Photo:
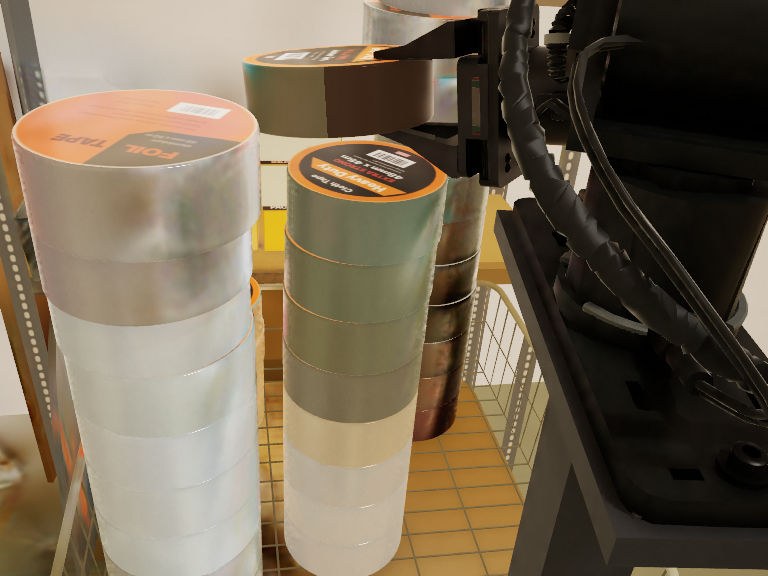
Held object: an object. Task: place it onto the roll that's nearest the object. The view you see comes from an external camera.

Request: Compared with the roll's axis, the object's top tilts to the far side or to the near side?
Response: far side
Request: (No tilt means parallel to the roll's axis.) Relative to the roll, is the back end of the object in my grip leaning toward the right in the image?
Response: No
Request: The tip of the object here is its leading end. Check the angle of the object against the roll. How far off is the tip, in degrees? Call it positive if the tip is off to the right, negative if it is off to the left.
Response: +6°
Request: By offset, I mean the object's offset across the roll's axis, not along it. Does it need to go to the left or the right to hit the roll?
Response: right
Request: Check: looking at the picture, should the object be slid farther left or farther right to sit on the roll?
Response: Farther right
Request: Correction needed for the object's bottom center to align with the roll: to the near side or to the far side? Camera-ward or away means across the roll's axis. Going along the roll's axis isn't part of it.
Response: far side
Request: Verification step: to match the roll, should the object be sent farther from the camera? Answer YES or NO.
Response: YES
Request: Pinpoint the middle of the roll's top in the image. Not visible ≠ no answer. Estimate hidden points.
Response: (367, 168)
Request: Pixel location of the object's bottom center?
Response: (341, 119)
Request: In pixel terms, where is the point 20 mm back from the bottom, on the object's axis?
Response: (339, 90)
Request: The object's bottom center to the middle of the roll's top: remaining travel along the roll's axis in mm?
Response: 44 mm
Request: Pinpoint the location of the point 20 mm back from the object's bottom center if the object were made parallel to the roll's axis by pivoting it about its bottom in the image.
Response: (342, 91)
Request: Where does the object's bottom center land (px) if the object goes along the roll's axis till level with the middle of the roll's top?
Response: (339, 175)
